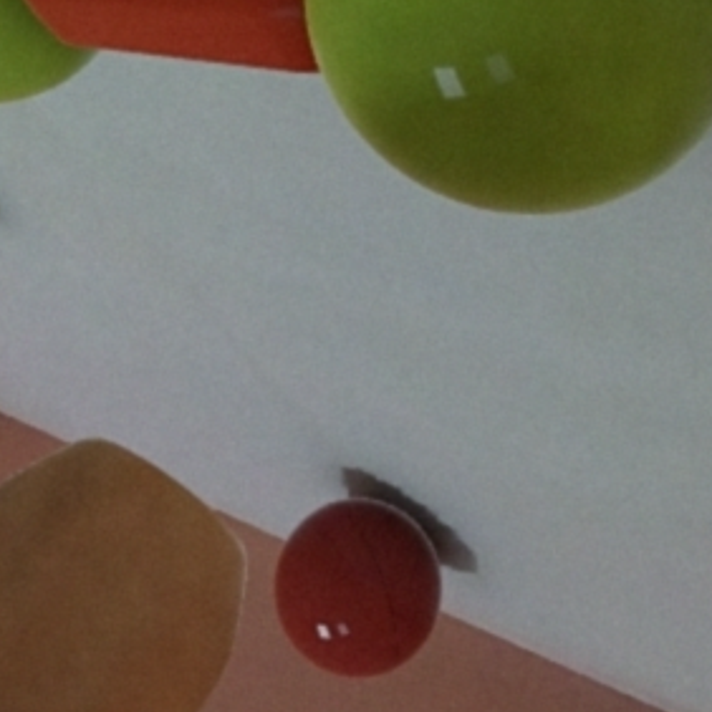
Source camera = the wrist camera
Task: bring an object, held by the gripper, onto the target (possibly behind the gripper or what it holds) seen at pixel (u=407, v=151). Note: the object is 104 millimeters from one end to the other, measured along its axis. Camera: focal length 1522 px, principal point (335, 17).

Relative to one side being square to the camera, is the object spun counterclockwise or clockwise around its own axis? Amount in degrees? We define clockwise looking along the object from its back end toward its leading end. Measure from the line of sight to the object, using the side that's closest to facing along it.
counterclockwise, 1°
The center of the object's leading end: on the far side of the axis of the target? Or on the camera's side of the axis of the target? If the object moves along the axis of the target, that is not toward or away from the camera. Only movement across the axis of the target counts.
far side
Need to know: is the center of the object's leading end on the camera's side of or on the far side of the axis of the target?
far side
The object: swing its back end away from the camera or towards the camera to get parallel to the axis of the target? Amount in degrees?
away, 1°
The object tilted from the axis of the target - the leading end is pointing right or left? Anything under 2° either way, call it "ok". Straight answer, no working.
ok
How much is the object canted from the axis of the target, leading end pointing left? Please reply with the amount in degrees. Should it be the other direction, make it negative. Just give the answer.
1
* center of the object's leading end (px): (388, 185)
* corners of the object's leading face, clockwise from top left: (295, 41), (553, 220), (468, 309), (250, 155)
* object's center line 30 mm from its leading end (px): (135, 543)
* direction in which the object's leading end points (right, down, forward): [0.54, -0.69, 0.48]
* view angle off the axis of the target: 65°
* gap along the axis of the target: 0.23 cm
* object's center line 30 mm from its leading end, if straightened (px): (125, 538)
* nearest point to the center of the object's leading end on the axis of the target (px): (390, 175)
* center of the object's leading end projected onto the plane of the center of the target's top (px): (405, 161)
